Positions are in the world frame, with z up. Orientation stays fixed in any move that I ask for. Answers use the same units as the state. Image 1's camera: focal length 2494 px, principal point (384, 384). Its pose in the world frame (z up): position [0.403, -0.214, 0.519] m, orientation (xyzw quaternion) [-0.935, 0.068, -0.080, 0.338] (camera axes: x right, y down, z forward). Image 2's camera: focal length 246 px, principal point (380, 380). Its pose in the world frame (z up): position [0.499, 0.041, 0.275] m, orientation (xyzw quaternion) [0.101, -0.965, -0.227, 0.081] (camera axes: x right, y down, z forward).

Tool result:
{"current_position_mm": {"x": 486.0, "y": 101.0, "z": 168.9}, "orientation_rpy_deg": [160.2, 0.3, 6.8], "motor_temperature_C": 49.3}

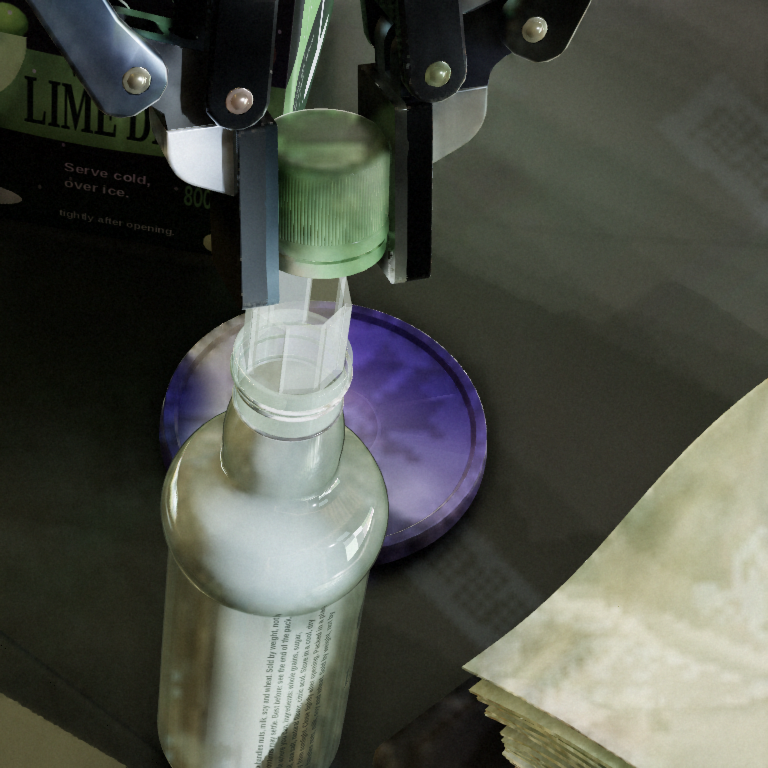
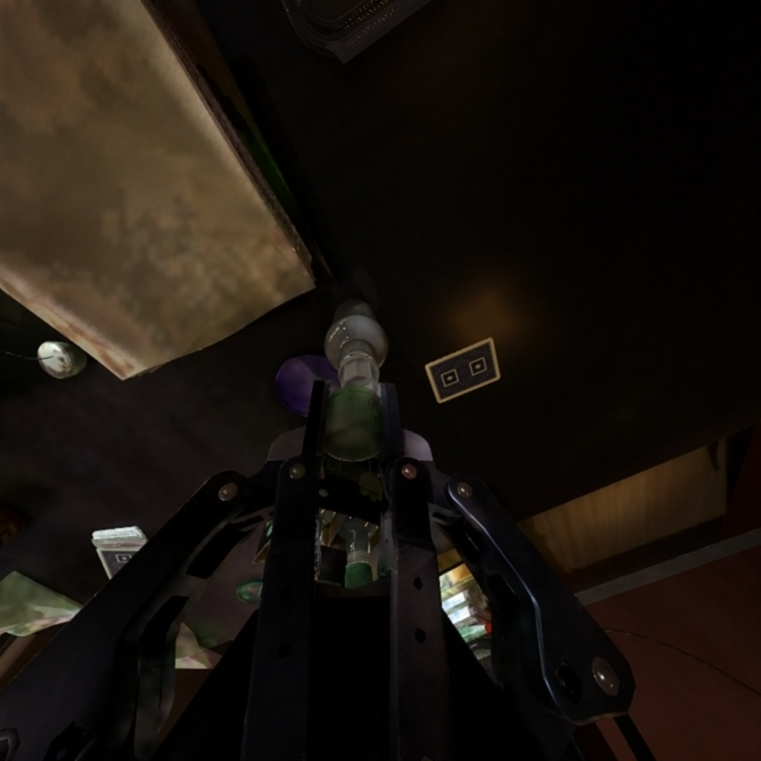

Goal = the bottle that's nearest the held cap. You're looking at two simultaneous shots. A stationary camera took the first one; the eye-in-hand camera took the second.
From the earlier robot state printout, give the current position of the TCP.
{"x": 486.0, "y": 101.0, "z": 168.9}
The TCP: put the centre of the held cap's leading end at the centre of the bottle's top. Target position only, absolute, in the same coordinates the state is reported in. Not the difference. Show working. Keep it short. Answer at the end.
Now at {"x": 486.0, "y": 101.0, "z": 168.9}
Move by {"x": -3.1, "y": -0.8, "z": -12.9}
x: 486.0 - 3.1 = 482.9
y: 101.0 - 0.8 = 100.2
z: 168.9 - 12.9 = 156.0
Answer: {"x": 482.9, "y": 100.2, "z": 156.0}
